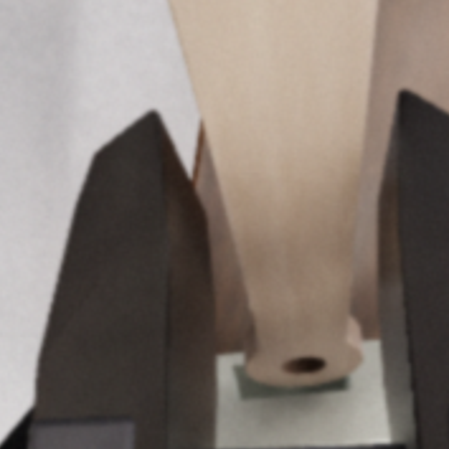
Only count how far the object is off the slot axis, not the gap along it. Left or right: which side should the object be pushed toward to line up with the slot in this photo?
left
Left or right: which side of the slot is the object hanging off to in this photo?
right
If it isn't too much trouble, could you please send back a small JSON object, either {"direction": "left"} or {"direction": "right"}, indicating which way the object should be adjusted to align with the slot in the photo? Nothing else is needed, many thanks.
{"direction": "left"}
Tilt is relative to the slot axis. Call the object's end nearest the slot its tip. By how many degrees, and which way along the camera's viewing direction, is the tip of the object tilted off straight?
13° away from the camera
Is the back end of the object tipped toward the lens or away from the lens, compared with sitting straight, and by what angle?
Toward the lens, 13°
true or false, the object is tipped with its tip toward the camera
false
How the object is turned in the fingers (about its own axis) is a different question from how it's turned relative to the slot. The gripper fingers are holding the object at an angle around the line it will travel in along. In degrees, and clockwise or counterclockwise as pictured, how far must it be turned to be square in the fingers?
4 degrees, clockwise
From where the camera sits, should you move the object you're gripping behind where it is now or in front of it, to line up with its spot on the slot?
Behind
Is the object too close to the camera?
Yes.
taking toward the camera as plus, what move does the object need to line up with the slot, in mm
-2.2 mm
